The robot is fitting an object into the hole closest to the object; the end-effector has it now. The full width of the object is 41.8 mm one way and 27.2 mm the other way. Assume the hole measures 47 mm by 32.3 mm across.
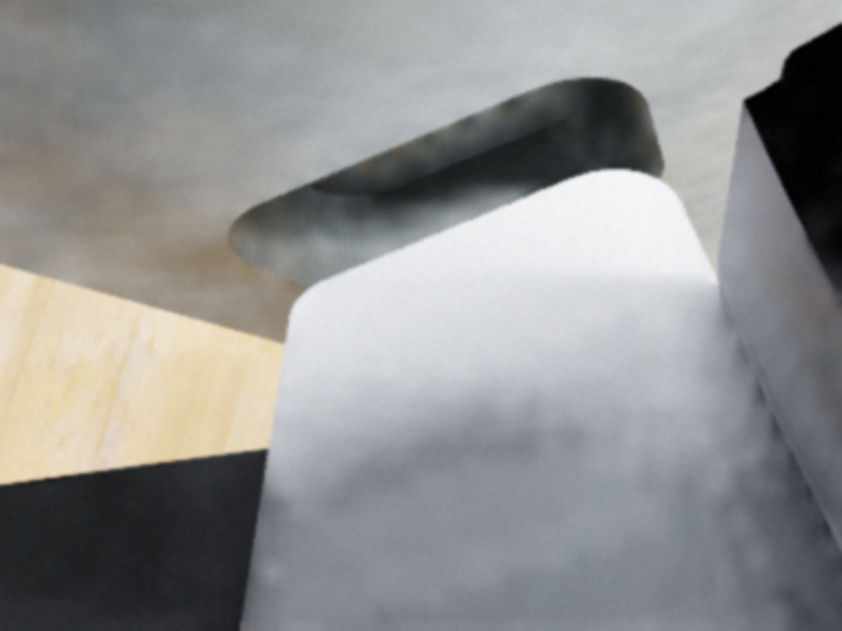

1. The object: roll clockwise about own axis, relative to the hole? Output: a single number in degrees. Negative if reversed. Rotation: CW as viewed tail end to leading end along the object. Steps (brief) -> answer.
Across its leading end, its midline runs from (334, 371) to (693, 236)
Matched to the hole, that would run from (332, 369) to (694, 239)
So it's rolled about 1° counterclockwise
Final answer: -1
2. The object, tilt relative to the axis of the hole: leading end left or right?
Right
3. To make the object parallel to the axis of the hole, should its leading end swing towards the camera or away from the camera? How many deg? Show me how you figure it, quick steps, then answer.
If it were straight, the object would be seen about 72° from end-on
It's seen about 52° from end-on
Its tail end leans 72 - 52 = 20° towards the camera, so its leading end points away from the camera
Final answer: Towards, 20°
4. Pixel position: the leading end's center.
(502, 308)
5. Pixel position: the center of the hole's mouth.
(458, 211)
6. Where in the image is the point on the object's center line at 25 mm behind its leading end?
(538, 565)
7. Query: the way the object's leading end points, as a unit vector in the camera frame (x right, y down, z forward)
[-0.10, -0.68, 0.73]
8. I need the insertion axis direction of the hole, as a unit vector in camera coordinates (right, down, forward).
[-0.22, -0.86, 0.45]
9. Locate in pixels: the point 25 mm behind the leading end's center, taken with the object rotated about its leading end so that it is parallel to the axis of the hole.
(566, 574)
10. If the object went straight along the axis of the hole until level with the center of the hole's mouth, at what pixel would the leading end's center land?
(477, 206)
